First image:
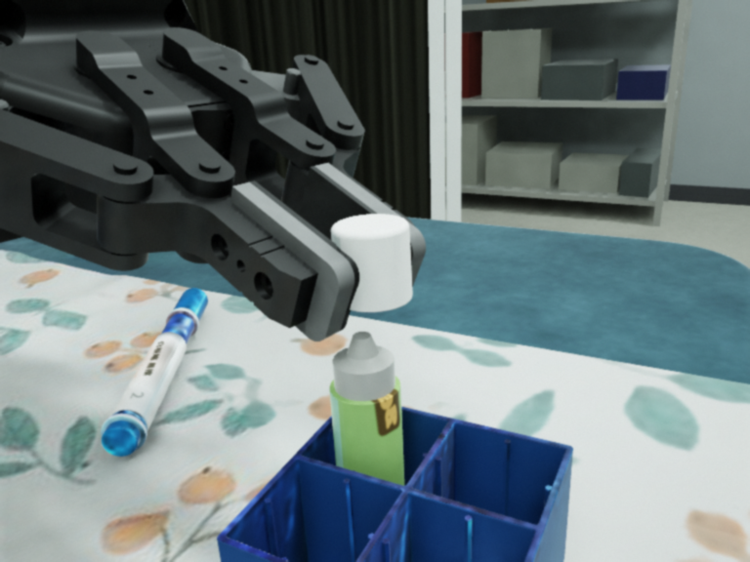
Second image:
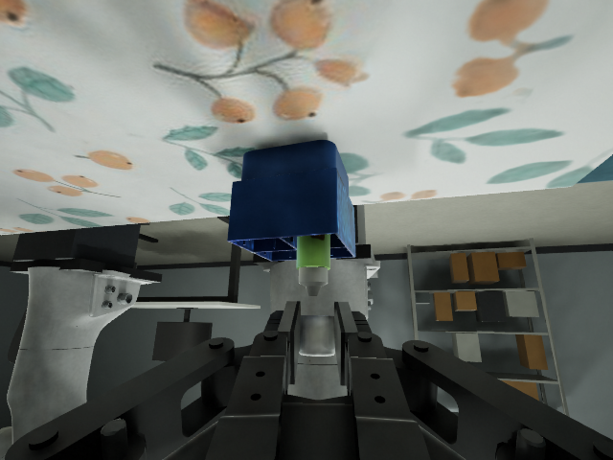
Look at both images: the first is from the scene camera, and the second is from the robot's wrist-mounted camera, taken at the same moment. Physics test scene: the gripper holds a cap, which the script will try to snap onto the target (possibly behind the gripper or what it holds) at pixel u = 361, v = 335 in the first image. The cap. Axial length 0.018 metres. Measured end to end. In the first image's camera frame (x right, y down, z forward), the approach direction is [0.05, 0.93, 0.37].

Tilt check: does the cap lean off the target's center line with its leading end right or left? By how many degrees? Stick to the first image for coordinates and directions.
right, 1 degree
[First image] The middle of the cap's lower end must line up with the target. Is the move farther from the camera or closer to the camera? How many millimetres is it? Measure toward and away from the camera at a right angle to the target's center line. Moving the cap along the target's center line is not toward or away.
farther, 1 mm
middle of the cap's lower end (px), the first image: [374, 298]
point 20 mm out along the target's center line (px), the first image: [357, 257]
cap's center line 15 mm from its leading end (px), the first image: [370, 237]
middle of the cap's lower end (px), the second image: [317, 316]
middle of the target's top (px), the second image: [313, 295]
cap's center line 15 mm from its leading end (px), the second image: [317, 347]
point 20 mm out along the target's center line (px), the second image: [312, 337]
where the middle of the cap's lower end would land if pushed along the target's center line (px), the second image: [317, 296]
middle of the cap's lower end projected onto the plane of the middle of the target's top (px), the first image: [376, 335]
